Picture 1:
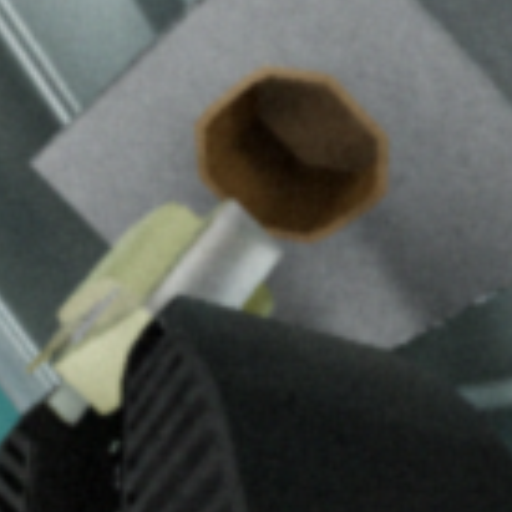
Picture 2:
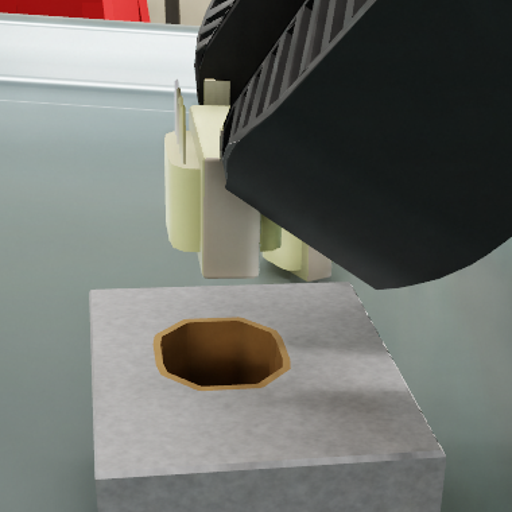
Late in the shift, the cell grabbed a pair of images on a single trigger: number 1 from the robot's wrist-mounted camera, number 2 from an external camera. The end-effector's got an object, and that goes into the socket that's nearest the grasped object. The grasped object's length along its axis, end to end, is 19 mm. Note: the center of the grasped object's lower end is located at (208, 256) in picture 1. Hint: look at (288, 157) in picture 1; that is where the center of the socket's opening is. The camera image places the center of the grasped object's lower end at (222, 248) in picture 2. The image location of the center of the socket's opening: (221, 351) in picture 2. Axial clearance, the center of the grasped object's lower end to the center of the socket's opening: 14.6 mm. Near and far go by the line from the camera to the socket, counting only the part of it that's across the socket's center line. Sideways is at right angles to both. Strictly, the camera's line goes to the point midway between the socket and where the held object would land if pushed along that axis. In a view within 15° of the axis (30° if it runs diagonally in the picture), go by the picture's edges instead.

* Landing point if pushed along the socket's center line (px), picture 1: (280, 166)
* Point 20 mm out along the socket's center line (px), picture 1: (186, 284)
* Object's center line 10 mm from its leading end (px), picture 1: (149, 330)
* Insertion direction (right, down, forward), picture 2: [-0.05, 0.84, 0.55]
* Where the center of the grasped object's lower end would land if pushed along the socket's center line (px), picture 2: (224, 356)
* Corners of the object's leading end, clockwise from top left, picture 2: (189, 218), (241, 218), (259, 280), (202, 280)
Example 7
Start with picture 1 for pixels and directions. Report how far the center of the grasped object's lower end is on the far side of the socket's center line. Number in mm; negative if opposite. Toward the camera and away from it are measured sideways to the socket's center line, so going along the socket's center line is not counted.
2
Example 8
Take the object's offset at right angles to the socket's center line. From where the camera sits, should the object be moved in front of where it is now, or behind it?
in front
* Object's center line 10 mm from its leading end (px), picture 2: (224, 168)
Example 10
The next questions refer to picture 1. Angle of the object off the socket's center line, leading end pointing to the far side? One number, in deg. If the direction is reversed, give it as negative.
-5.1
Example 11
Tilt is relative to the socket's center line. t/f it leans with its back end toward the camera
false
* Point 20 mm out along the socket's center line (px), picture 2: (218, 200)
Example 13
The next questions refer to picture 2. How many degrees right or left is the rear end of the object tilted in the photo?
1.6° right.
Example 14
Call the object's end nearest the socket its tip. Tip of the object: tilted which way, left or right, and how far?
1.6° to the left
